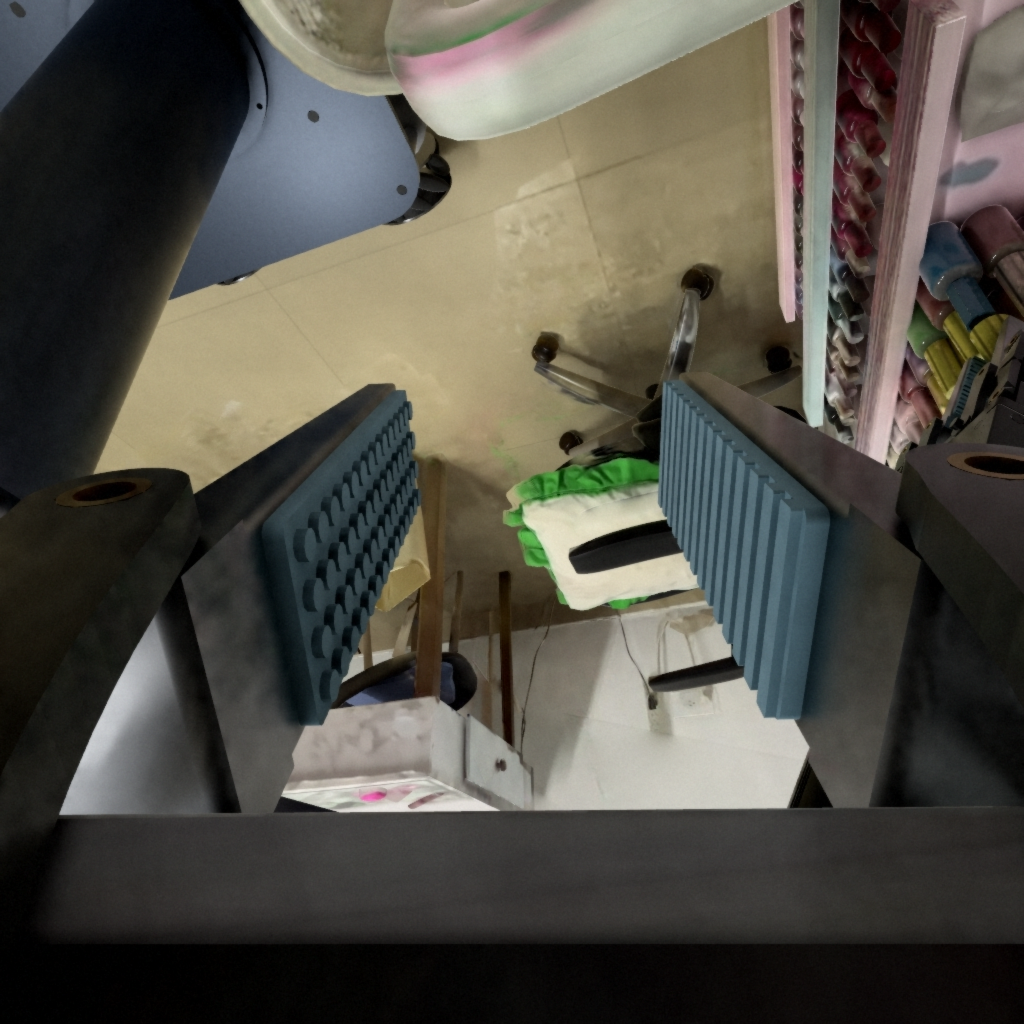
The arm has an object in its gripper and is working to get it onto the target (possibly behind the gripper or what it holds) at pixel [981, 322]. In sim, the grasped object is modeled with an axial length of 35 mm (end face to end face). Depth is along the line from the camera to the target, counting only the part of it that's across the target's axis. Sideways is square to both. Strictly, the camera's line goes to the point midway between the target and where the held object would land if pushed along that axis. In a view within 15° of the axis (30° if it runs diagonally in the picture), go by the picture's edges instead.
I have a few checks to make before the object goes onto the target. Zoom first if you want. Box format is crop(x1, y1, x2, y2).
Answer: crop(924, 260, 1024, 360)
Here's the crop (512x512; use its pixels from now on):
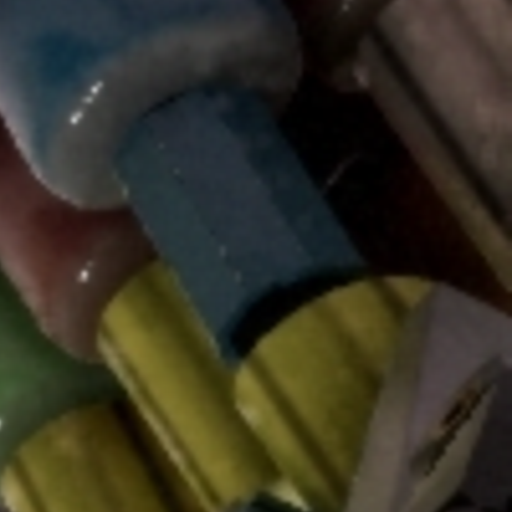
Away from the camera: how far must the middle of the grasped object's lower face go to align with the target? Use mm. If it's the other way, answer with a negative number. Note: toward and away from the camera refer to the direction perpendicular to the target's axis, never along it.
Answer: -2.1
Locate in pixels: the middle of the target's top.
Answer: (295, 318)
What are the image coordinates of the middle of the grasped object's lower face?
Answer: (336, 348)
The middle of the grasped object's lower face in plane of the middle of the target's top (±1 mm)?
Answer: no
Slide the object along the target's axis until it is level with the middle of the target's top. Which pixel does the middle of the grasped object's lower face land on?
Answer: (318, 319)
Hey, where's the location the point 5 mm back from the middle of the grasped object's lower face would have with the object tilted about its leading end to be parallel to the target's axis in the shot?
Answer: (354, 378)
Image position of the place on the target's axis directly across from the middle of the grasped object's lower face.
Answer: (313, 347)
